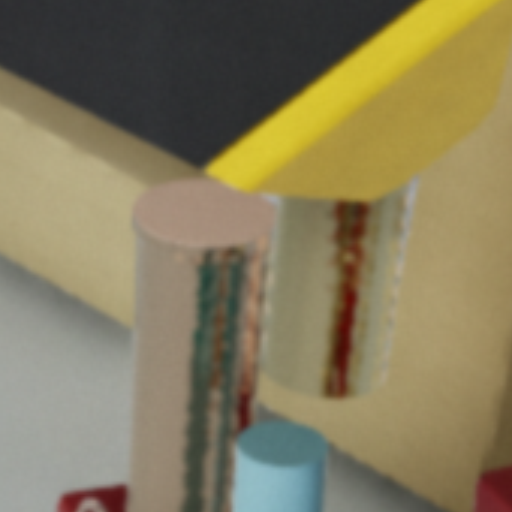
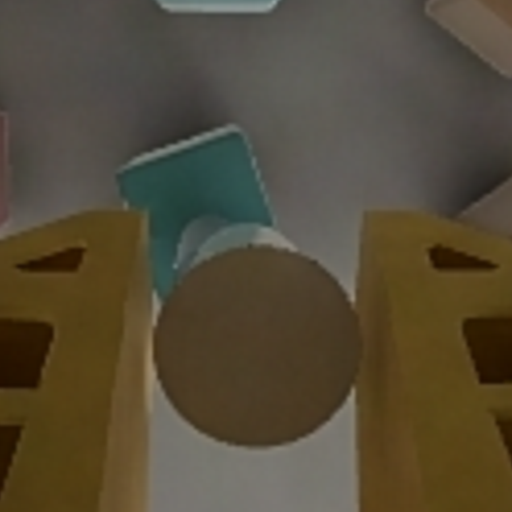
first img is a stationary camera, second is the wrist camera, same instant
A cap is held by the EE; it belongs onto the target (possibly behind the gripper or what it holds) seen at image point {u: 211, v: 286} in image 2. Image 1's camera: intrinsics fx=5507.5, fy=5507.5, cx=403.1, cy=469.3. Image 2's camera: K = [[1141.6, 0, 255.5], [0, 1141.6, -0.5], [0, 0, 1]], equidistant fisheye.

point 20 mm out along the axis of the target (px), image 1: (294, 269)
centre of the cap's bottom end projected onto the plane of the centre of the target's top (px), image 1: (316, 460)
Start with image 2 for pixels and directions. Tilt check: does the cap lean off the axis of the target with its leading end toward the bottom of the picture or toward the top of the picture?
down
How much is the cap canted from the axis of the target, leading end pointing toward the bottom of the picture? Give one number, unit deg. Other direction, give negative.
3
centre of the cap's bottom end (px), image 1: (323, 369)
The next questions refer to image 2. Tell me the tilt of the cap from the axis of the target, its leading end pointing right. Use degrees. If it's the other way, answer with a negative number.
1
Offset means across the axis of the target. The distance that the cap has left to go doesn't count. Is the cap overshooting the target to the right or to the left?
right
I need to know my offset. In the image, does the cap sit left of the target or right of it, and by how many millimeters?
Right of it, 4 mm
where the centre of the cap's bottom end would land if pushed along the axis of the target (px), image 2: (244, 266)
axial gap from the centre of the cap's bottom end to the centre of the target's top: 10 mm
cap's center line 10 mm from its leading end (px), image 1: (333, 279)
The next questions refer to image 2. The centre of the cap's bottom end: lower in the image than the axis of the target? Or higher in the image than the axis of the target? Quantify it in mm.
2 mm higher
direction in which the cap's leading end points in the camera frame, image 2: [-0.02, 0.14, 0.99]
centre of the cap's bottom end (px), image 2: (247, 280)
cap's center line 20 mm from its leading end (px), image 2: (250, 303)
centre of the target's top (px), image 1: (282, 443)
